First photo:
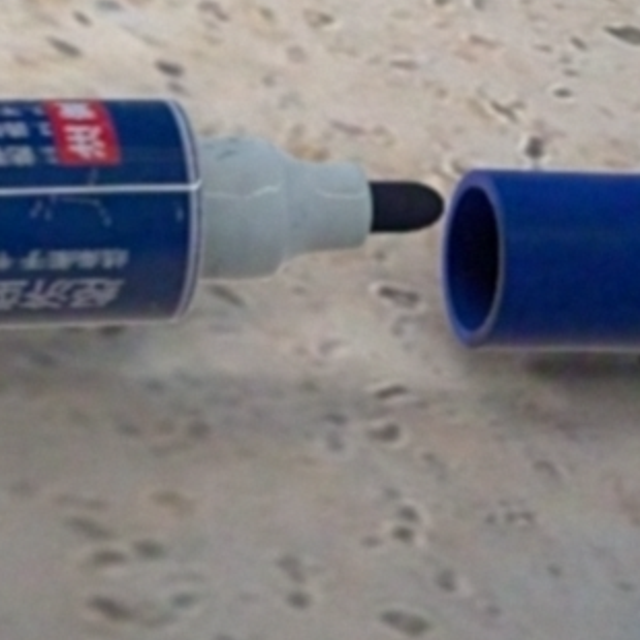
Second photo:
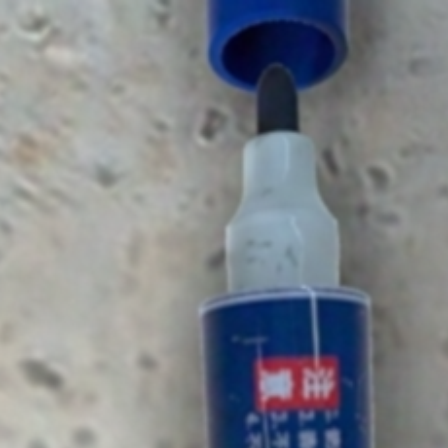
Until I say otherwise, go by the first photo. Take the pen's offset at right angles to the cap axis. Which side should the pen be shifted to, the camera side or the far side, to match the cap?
The far side, 2.5 mm.

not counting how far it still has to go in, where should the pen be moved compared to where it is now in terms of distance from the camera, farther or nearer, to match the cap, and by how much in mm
farther, 2.5 mm

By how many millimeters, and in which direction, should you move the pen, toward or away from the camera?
2.5 mm away from the camera

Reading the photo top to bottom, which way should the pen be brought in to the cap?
Toward the bottom

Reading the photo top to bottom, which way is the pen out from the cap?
Toward the top

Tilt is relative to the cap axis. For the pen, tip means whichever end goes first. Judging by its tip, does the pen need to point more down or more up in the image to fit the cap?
down

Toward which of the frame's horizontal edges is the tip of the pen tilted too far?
Toward the top edge
